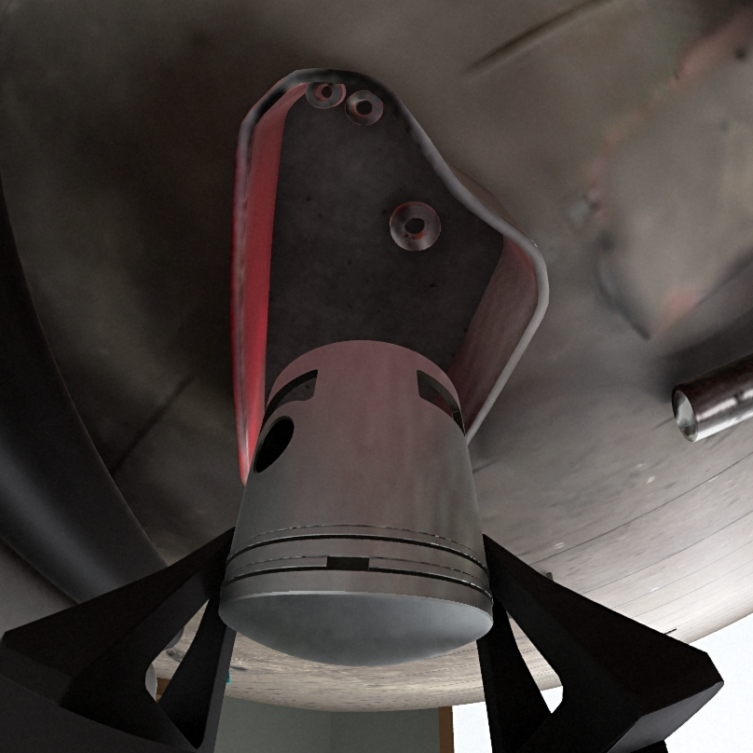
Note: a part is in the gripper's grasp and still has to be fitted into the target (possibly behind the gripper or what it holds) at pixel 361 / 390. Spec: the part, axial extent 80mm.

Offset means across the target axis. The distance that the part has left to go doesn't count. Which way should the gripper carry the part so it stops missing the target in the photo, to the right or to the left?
It should carry it to the left.
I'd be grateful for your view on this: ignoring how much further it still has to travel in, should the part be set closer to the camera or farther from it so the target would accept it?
closer
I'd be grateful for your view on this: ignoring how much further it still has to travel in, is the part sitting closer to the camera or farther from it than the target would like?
farther
